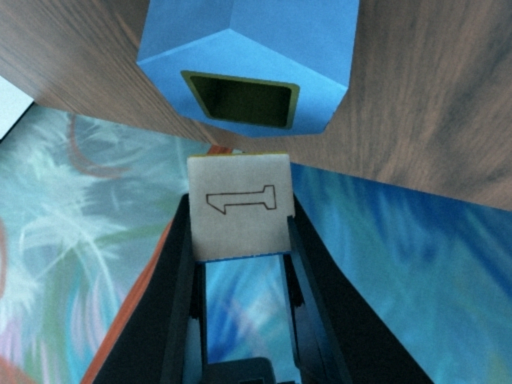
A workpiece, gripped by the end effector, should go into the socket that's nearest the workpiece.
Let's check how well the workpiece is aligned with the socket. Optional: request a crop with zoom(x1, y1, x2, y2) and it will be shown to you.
zoom(130, 20, 380, 270)
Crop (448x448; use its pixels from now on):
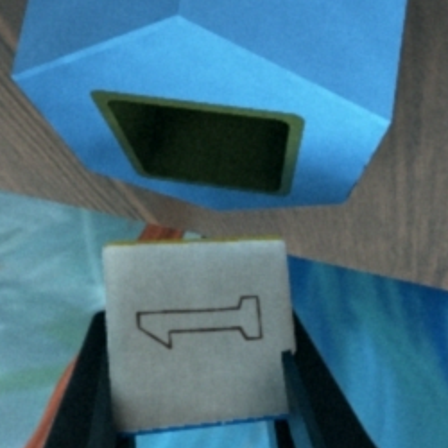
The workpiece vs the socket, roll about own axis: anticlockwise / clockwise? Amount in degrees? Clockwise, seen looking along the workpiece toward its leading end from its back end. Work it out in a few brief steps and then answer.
Across its leading end, its midline runs from (106, 260) to (263, 253)
Matched to the socket, that would run from (110, 264) to (266, 249)
So it's rolled about 14° clockwise
So: 14° clockwise
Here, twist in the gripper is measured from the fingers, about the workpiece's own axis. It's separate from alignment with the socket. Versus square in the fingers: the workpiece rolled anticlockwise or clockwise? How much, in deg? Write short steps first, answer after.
Across its leading end, its midline runs from (106, 260) to (263, 253)
Square in the fingers, that would run from (107, 262) to (265, 251)
So it's rolled about 7° clockwise
So: 7° clockwise
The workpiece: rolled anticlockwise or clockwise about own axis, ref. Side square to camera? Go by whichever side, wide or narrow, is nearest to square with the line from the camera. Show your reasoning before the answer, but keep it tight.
Across its leading end, its midline runs from (106, 260) to (263, 253)
Square to the camera, that would run from (107, 262) to (265, 251)
So it's rolled about 7° clockwise
So: Clockwise
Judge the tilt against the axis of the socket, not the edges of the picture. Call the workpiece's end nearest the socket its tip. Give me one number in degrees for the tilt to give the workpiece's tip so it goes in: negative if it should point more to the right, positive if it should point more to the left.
-14°
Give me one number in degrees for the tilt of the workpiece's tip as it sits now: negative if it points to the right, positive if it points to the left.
+14°
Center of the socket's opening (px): (205, 152)
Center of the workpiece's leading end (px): (187, 256)
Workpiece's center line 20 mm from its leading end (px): (195, 360)
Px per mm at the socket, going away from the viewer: 2.2
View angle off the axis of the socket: 66°
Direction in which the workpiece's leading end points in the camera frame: [-0.08, -0.99, 0.09]
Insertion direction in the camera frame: [0.16, -0.98, 0.11]
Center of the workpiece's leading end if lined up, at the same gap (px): (187, 255)
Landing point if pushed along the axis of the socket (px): (205, 154)
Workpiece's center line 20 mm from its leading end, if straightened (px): (169, 359)
